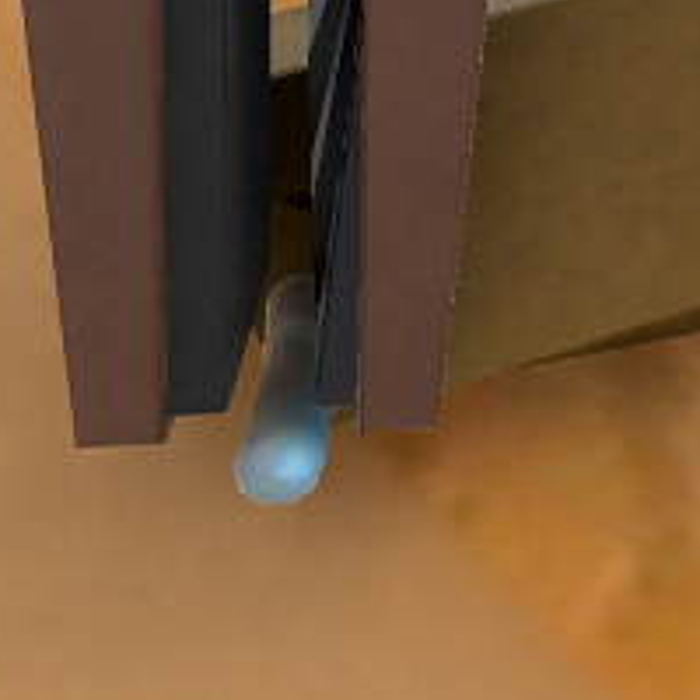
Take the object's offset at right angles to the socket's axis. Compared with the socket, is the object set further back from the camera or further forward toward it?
Further back

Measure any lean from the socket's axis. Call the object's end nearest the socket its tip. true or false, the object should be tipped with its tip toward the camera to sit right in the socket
true

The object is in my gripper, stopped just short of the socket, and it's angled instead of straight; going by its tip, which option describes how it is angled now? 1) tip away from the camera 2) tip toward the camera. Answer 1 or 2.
1
